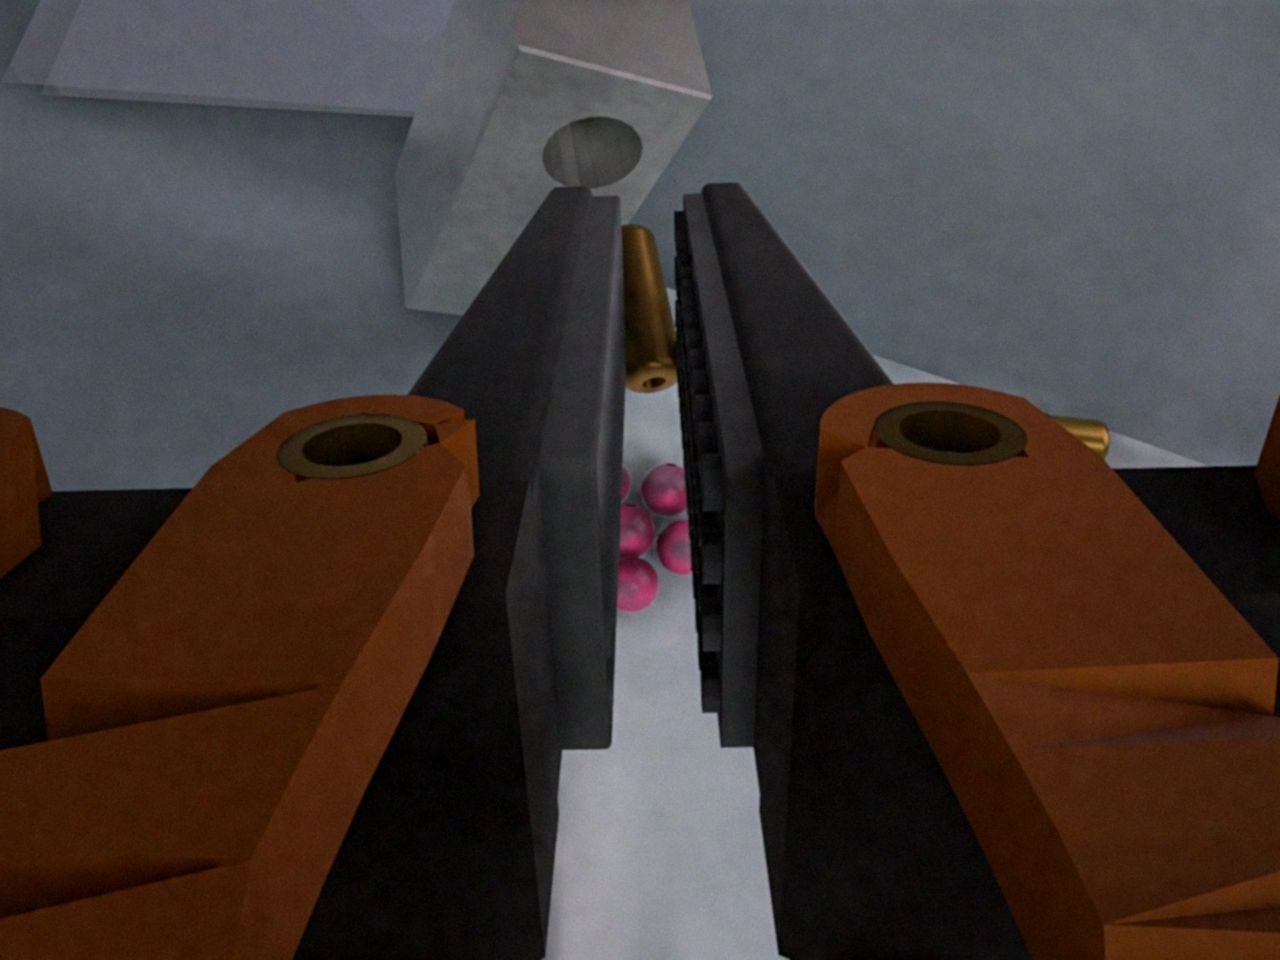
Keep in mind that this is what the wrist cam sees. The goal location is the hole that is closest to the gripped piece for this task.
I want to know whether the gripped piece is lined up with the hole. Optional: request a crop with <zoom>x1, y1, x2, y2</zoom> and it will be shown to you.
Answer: <zoom>430, 0, 840, 410</zoom>
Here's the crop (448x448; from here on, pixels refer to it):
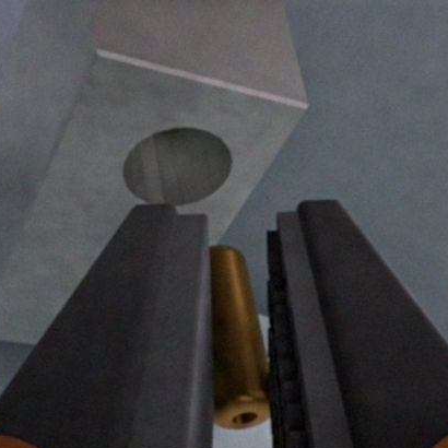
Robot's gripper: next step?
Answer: Tilt the gripped piece's back end 4° toward the camera, pivoting on its leading end. Shift the gripped piece 0.20 cm left and 0.22 cm away from the camera. Then push it straight in.
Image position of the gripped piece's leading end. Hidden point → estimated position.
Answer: (212, 260)
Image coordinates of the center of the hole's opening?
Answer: (177, 168)
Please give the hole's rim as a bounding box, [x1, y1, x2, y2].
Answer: [122, 127, 231, 206]
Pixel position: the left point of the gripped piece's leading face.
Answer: (180, 267)
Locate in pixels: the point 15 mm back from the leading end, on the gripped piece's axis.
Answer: (237, 380)
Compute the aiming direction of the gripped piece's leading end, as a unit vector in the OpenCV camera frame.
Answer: [-0.18, -0.93, 0.33]
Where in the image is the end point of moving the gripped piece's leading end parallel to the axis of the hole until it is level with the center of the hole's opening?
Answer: (192, 152)
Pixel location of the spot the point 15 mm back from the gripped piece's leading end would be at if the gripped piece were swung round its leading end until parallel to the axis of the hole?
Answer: (234, 375)
